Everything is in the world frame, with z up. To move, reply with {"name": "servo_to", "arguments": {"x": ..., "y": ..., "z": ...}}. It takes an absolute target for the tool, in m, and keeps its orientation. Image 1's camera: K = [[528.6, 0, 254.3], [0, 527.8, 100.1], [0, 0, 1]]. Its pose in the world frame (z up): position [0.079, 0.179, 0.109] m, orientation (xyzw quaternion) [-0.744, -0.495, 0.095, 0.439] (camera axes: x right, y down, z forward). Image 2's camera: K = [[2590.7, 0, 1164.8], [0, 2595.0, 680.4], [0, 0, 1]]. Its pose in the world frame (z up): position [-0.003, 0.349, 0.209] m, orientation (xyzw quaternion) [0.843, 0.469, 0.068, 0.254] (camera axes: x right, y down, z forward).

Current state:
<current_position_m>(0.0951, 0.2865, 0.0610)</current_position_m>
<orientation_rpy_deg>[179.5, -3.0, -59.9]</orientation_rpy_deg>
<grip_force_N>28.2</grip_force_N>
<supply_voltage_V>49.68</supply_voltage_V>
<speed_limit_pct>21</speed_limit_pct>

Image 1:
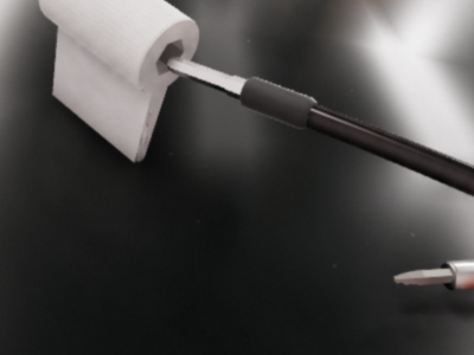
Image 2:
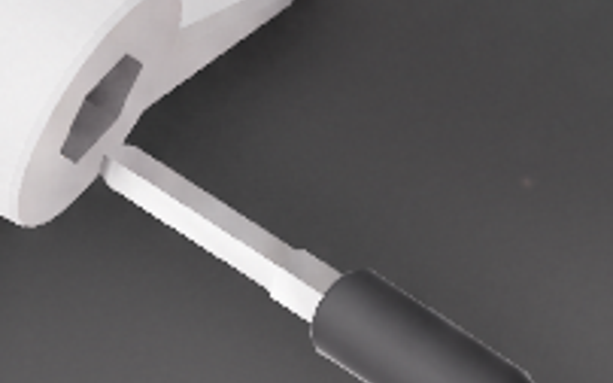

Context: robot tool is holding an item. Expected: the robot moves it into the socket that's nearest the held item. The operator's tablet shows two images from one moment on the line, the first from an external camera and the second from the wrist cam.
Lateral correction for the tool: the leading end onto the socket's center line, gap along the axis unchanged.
{"name": "servo_to", "arguments": {"x": 0.0941, "y": 0.2889, "z": 0.0601}}
